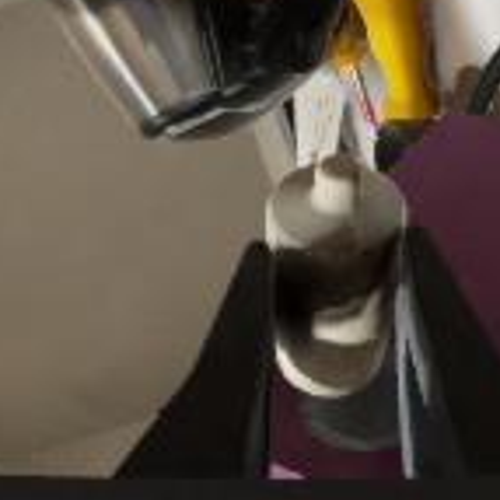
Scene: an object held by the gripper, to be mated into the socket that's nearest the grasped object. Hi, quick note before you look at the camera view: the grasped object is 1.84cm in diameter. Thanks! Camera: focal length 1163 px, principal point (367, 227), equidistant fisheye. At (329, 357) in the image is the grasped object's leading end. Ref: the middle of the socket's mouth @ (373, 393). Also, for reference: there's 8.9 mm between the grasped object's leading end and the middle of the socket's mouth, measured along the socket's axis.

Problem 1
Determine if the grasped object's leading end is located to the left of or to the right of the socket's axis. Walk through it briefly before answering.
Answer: Leading end at (329, 357), socket at (373, 393)
Gap along the axis ≈ 8.9 mm
Pushed straight in, it lands at (340, 398)
Its miss has a component of 33.7 px to the left
Scale that way ≈ 6.43 px/mm
Offset = 33.7 / 6.43 = 5.2 mm
Final answer: left

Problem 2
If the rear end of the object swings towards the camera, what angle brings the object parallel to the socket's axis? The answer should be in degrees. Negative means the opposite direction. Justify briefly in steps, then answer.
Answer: If it were straight, the object would be seen about 48° from end-on
It's seen about 38° from end-on
Its rear end leans 48 - 38 = 10° nearer to the camera, so its leading end points further from the camera
Final answer: -10
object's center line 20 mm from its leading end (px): (334, 267)
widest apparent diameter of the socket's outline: 124 px
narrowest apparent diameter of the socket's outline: 87 px
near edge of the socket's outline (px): (385, 437)
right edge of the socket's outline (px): (433, 378)
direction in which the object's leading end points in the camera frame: [-0.06, 0.70, 0.71]
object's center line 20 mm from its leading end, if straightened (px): (302, 255)
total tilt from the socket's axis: 15°
